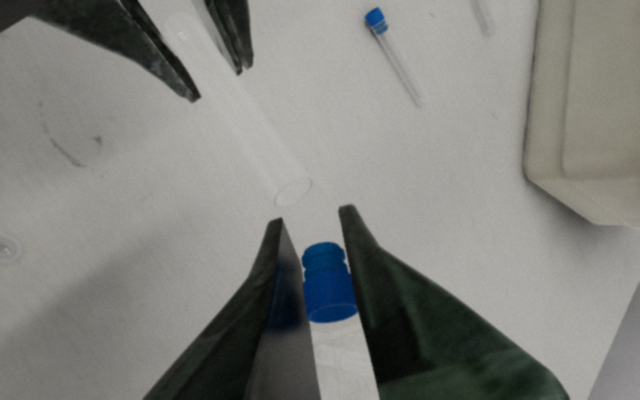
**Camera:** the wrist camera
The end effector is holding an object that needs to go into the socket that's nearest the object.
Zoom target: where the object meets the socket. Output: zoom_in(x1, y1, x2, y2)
zoom_in(170, 90, 420, 340)
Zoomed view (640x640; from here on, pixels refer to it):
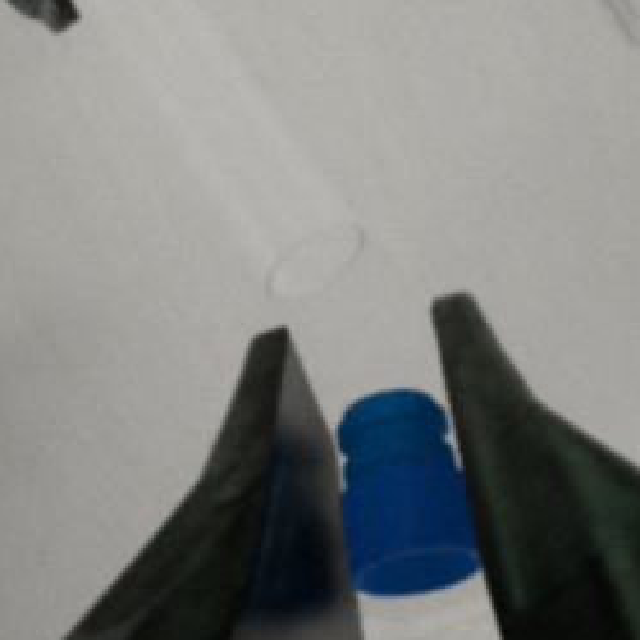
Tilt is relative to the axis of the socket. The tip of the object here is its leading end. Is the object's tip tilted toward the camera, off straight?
No.
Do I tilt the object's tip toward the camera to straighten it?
Yes.
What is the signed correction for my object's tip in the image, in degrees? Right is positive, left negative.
-21°
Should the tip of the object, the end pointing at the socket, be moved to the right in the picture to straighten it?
No
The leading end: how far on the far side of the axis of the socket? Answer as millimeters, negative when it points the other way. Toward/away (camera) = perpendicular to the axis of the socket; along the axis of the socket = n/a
-2
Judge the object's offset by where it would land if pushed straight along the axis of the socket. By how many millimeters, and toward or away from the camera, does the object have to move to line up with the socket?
2 mm away from the camera.
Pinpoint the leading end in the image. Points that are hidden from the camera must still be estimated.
(389, 411)
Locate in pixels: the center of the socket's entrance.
(317, 263)
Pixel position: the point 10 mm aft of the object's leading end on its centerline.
(406, 505)
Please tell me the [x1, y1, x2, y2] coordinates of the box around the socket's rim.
[270, 226, 363, 298]
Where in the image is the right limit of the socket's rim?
(361, 233)
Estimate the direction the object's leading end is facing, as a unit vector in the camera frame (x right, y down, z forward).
[-0.16, -0.84, 0.51]
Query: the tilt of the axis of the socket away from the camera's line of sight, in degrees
64
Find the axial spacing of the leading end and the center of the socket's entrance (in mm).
19
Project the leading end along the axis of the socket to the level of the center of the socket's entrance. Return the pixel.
(292, 268)
